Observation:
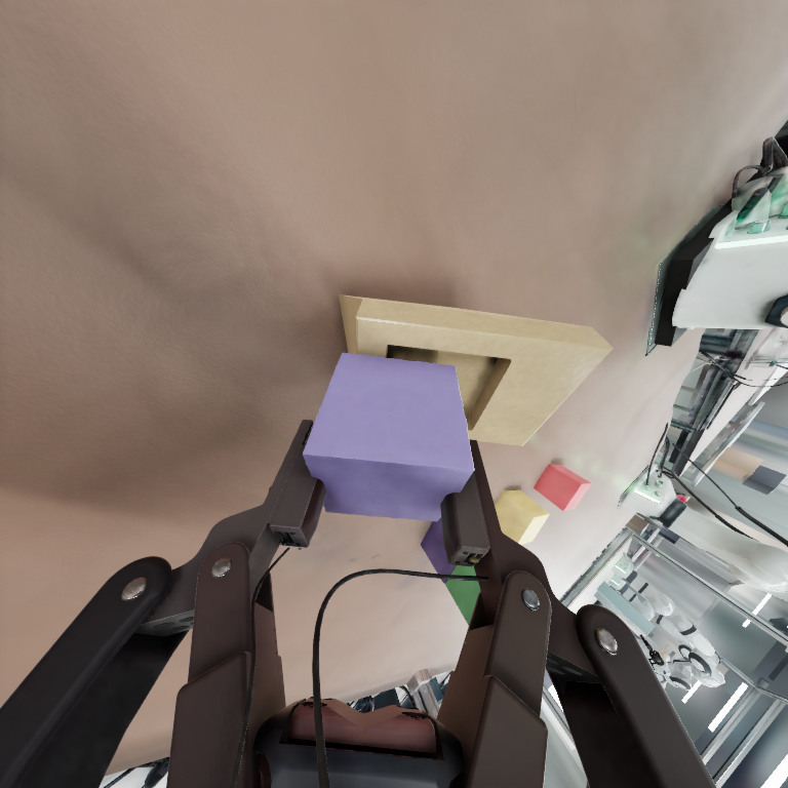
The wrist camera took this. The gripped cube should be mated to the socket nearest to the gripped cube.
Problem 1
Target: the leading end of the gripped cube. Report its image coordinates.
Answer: (394, 396)
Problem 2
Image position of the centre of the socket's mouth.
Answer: (436, 394)
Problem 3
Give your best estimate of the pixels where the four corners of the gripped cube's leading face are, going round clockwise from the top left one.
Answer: (341, 351), (456, 364), (433, 429), (347, 419)
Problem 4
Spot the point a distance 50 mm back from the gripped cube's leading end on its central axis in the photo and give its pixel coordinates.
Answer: (386, 475)
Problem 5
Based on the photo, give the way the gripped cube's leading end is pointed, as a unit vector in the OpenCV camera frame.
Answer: [0.07, -0.71, 0.70]
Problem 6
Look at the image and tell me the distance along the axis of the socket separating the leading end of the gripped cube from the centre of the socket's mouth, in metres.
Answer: 0.0016 m
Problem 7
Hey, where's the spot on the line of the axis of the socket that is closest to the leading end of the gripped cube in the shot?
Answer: (436, 396)
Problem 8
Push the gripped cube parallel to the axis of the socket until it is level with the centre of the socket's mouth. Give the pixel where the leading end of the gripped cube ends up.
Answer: (394, 394)
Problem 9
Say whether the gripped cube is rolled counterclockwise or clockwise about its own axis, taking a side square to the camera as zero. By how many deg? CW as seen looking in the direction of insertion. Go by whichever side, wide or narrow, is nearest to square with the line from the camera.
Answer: clockwise, 1°
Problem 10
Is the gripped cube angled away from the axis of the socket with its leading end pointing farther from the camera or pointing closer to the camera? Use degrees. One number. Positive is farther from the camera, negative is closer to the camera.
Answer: 0
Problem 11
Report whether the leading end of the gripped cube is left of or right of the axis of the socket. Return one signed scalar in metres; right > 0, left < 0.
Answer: -0.0252
